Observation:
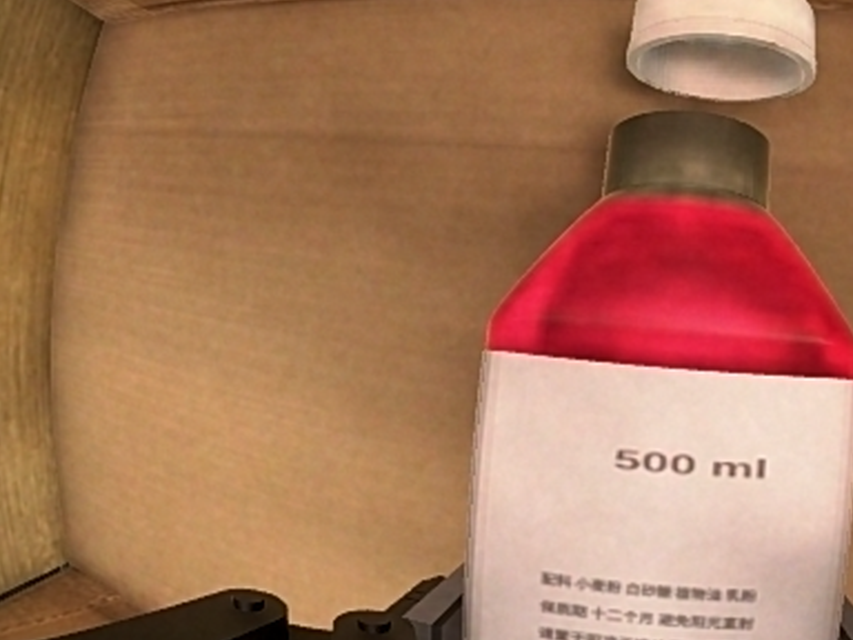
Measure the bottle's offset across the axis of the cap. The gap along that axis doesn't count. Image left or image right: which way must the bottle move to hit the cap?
Image right

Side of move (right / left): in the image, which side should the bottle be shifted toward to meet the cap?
Right

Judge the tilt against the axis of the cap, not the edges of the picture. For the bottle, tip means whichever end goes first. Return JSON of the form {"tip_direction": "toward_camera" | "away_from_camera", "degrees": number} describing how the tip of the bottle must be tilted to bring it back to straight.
{"tip_direction": "toward_camera", "degrees": 10}

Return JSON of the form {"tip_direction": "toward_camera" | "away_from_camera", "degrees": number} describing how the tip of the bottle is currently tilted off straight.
{"tip_direction": "away_from_camera", "degrees": 10}

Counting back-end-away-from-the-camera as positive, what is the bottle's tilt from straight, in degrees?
-10 degrees
